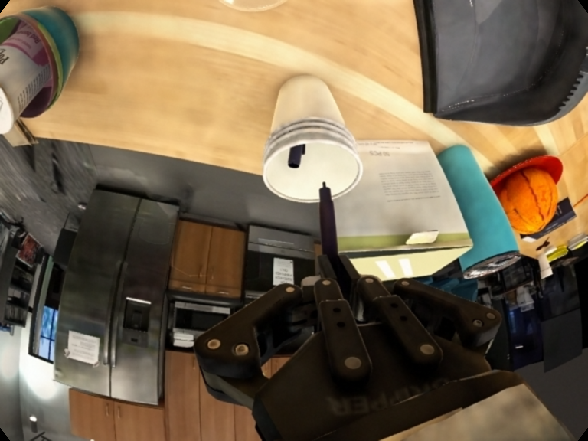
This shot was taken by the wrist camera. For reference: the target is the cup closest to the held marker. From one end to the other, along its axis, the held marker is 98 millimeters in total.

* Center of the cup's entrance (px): (313, 176)
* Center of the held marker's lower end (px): (323, 181)
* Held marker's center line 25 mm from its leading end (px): (326, 210)
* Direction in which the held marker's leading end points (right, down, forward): [-0.02, -0.91, 0.41]
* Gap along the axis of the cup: 3 mm
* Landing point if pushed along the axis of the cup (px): (323, 178)
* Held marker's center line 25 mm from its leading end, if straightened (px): (327, 209)
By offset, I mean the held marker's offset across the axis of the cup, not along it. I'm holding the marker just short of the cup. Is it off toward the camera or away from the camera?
It's off away from the camera.
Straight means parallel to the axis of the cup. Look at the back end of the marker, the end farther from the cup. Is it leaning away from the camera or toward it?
Away
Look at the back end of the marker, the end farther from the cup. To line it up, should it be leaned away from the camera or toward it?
Toward it
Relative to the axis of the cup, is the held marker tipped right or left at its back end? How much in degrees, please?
1° left
